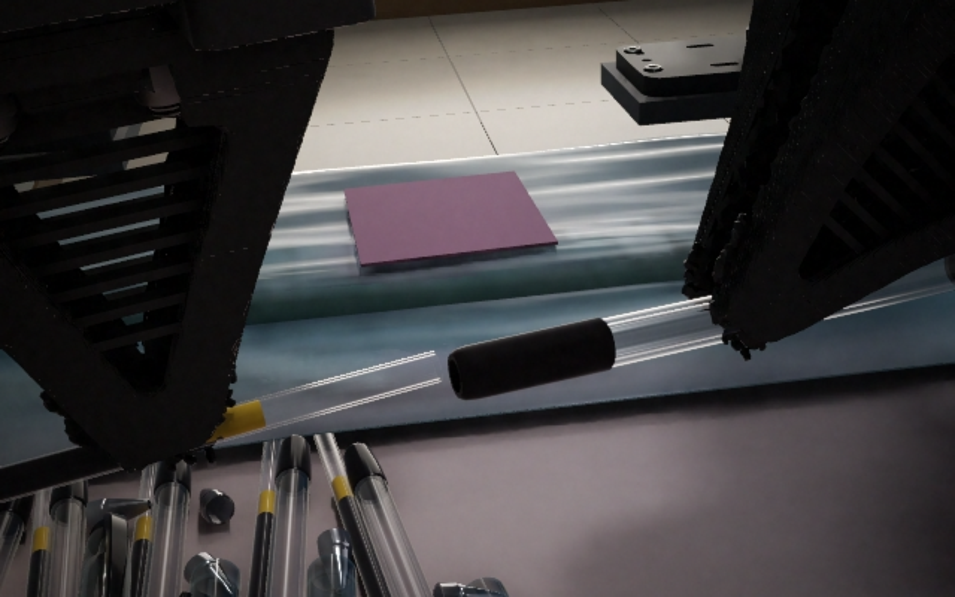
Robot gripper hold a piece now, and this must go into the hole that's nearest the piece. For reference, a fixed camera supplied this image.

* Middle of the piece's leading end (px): (437, 366)
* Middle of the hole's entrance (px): (455, 375)
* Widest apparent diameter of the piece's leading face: 32 px
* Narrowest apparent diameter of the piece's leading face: 7 px
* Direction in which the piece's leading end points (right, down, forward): [0.93, -0.24, 0.27]
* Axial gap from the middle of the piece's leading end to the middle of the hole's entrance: 2.4 mm
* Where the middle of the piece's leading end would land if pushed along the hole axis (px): (449, 363)
